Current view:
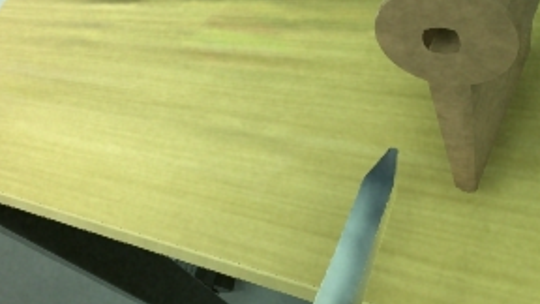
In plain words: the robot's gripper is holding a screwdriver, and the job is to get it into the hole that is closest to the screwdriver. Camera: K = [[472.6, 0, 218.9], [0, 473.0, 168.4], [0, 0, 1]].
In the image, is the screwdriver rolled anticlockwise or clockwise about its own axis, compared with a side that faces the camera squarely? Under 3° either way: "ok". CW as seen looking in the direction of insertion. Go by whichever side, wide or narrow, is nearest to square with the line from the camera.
Anticlockwise

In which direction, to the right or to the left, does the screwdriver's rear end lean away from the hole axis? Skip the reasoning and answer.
Right

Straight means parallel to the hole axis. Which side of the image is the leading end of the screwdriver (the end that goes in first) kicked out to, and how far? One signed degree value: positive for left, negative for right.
4°

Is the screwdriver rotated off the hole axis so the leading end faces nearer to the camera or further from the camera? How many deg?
Further, 3°

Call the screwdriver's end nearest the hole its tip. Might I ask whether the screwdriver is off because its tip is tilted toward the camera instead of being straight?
No
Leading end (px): [393, 150]
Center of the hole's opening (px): [441, 41]
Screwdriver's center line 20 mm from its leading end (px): [346, 279]
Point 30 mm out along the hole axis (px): [365, 206]
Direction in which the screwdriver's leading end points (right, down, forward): [0.43, -0.83, 0.35]
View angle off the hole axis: 50°
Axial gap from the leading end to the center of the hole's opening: 20.7 mm
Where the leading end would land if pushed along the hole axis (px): [444, 40]
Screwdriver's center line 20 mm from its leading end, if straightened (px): [336, 277]
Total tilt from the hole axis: 5°
